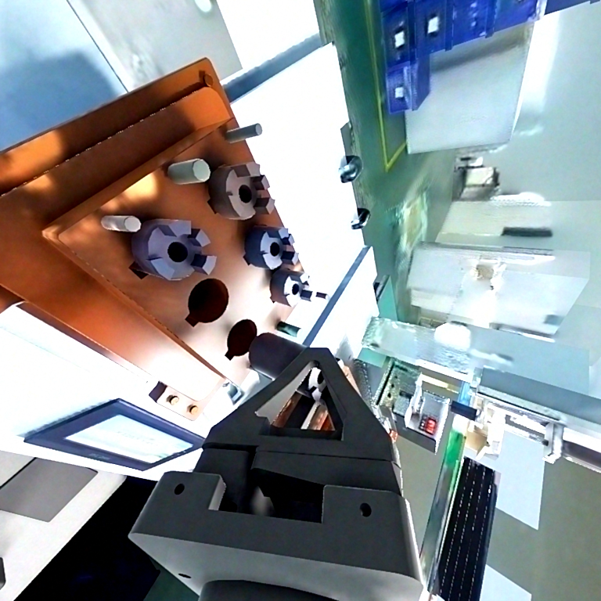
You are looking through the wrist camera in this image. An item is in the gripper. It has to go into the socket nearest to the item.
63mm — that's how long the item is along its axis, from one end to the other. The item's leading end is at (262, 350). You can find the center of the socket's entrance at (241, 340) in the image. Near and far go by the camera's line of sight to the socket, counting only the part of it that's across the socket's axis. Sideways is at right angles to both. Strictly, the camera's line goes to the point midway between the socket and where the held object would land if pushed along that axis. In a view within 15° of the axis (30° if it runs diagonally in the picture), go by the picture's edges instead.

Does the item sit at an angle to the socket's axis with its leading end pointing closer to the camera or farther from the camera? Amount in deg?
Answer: 0°
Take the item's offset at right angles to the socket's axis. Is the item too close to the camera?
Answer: No.
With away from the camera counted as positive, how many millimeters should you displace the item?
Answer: -7 mm
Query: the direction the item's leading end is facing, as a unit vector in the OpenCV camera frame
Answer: [-0.79, -0.20, 0.58]
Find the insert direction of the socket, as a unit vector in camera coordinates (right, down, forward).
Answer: [-0.79, -0.20, 0.58]
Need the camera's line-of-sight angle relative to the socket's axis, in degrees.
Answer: 45
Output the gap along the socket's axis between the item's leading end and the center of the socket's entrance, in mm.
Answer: 16
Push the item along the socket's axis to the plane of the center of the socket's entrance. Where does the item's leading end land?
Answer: (247, 343)
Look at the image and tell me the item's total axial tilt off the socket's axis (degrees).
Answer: 0
